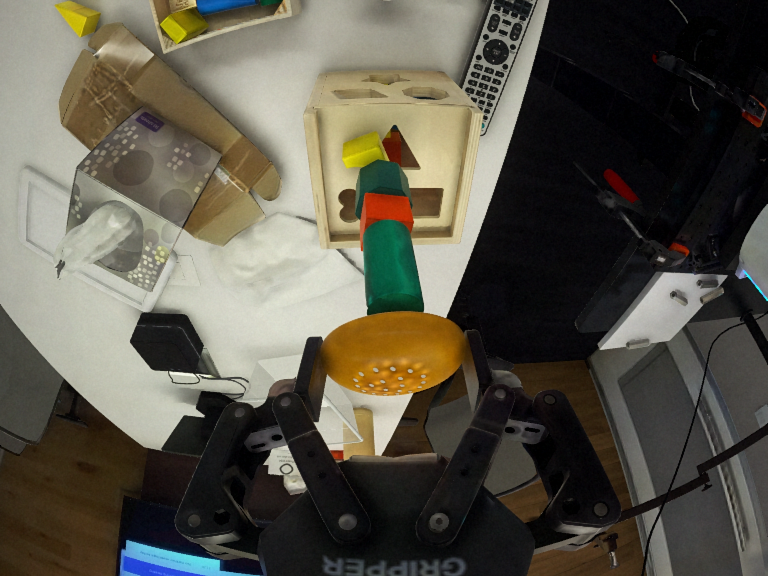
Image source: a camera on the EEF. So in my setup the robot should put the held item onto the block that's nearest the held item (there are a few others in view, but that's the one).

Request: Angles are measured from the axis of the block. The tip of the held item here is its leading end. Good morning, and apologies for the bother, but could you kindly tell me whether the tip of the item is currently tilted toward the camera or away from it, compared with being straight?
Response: Toward

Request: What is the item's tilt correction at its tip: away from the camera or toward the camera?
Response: The tip needs 5.0° away from the camera.

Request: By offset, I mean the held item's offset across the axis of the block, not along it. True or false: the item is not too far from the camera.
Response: False

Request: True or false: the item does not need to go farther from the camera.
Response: True
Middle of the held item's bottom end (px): (392, 348)
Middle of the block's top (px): (395, 312)
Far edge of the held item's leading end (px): (396, 375)
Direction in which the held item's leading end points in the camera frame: [-0.07, -0.80, 0.60]
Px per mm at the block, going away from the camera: 1.2
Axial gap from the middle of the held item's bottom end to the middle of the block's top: 20.2 mm
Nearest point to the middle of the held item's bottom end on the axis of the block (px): (399, 345)
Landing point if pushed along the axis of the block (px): (389, 316)
